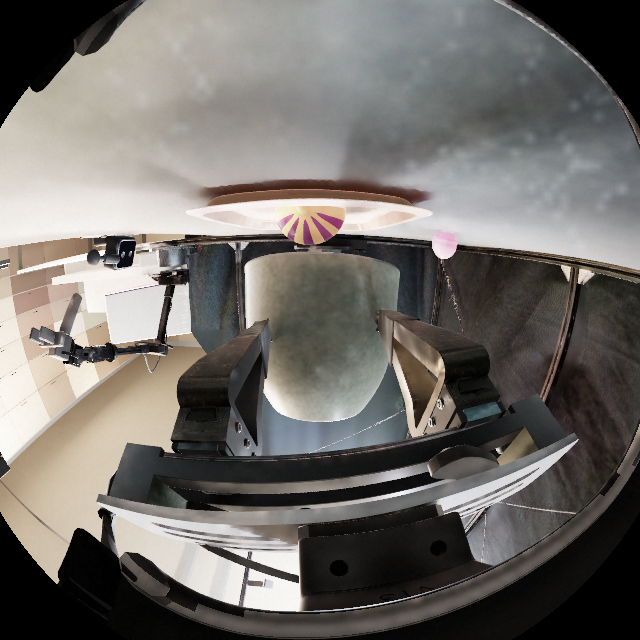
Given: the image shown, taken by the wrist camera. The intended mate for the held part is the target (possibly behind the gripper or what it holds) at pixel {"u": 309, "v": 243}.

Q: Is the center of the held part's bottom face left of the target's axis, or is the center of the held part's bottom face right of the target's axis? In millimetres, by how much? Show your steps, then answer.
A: Leading end at [322, 270], target at [309, 243]
Gap along the axis ≈ 21.5 mm
Pushed straight on, it lands at [322, 244]
Its miss has a component of 13.4 px right
Scale that way ≈ 1.25 px/mm
Offset = 13.4 / 1.25 = 10.7 mm
=> 10.7 mm right

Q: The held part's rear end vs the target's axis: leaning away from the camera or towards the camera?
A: Towards

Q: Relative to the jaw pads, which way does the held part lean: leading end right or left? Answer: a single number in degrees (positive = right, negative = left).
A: +6
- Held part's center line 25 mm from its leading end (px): [321, 301]
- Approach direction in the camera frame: [0.02, -0.96, -0.29]
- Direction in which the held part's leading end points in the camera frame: [0.03, -1.00, 0.00]
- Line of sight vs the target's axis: 90°
